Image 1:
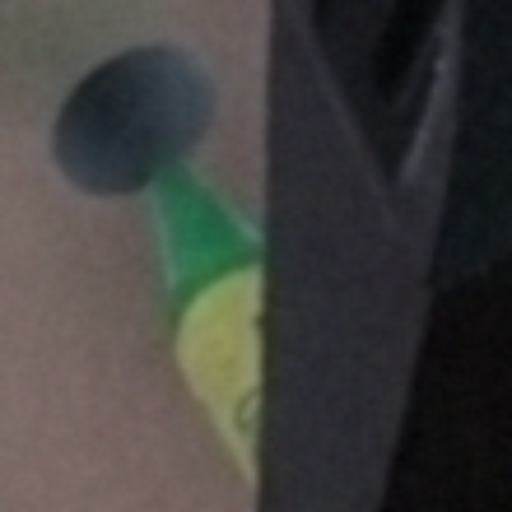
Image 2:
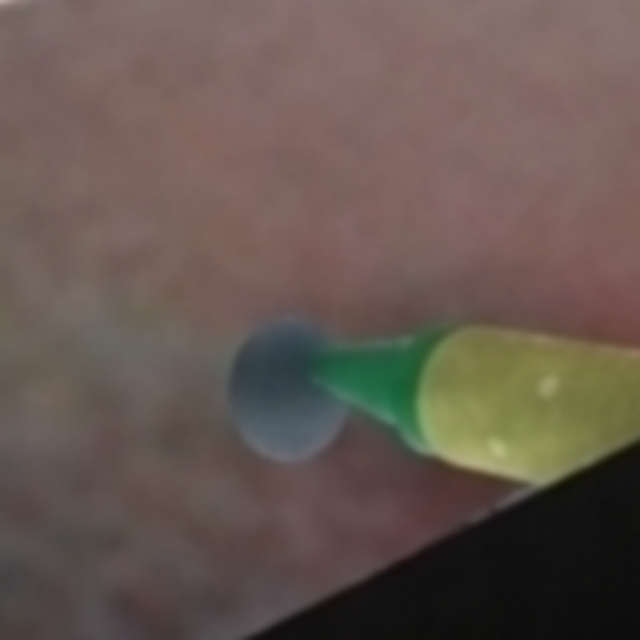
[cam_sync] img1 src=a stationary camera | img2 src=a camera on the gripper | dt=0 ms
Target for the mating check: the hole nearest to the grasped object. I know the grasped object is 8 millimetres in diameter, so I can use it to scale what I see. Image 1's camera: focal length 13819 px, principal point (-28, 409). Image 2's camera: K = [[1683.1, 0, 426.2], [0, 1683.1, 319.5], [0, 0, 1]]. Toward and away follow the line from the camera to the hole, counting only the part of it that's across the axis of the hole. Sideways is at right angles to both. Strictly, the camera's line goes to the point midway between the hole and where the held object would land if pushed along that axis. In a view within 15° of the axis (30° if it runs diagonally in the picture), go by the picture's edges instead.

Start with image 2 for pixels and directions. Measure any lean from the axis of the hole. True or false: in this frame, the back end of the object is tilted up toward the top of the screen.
False
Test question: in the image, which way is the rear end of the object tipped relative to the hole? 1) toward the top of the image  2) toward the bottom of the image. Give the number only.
2
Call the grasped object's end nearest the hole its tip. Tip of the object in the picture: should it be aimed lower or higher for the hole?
lower
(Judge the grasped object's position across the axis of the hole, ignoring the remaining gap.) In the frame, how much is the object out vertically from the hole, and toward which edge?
1.7 mm, toward the top edge
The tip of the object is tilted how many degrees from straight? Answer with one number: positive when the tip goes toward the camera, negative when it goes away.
+7.3°
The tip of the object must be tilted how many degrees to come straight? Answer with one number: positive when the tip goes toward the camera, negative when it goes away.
-7.3°
